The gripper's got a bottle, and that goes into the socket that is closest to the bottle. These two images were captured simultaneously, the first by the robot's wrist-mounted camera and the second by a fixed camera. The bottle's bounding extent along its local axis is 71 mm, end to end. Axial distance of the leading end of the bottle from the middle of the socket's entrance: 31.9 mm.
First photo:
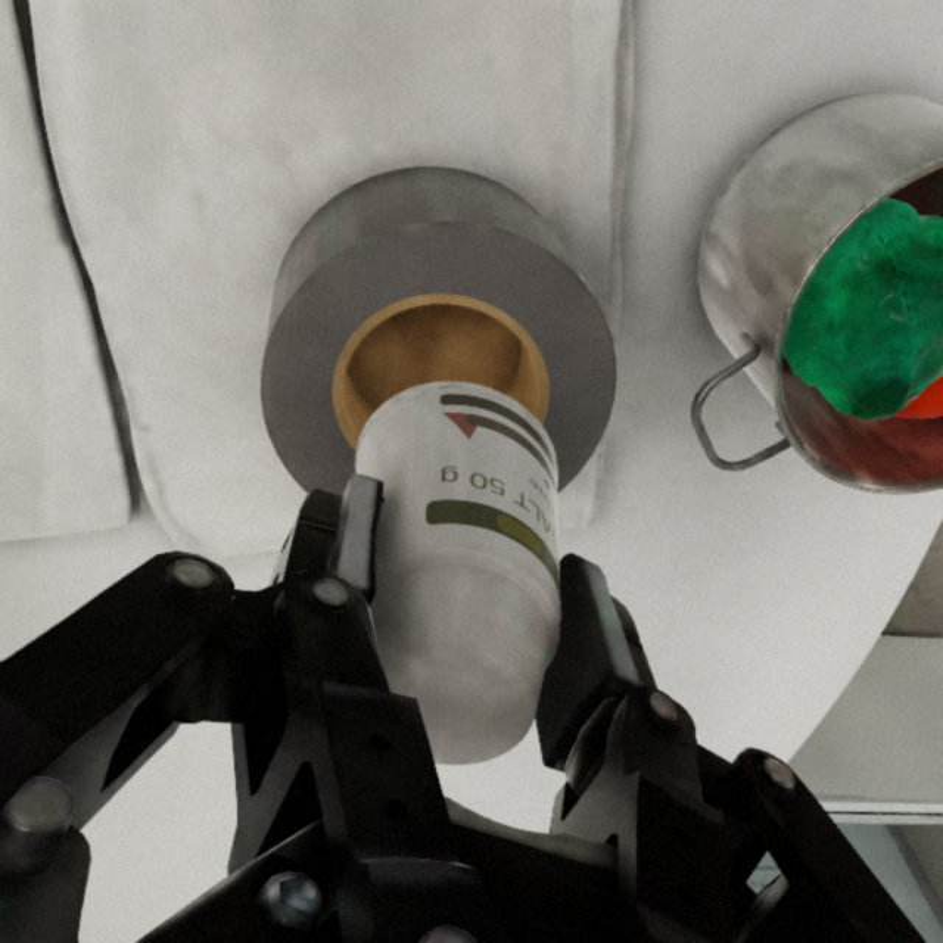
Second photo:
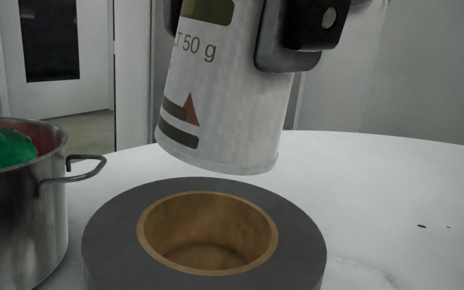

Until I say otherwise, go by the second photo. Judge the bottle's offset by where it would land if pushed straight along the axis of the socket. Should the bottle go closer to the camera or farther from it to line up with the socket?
Closer
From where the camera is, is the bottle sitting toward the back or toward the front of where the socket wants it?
back
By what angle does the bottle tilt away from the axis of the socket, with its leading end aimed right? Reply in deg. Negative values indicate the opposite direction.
-8
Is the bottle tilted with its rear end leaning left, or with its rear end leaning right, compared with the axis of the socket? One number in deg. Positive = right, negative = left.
8
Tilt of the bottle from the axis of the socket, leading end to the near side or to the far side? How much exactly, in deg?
1° to the far side
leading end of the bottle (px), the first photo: (457, 469)
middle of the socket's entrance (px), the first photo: (442, 397)
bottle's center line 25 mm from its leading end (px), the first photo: (453, 541)
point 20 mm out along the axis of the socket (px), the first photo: (450, 438)
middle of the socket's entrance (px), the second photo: (208, 224)
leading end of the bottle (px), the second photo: (216, 145)
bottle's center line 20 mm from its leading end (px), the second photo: (229, 90)
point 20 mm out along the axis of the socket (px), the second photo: (212, 176)
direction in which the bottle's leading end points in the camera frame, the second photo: [-0.24, 0.92, 0.32]
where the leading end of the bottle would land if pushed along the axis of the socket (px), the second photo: (209, 223)
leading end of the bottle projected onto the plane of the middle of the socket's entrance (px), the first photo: (443, 401)
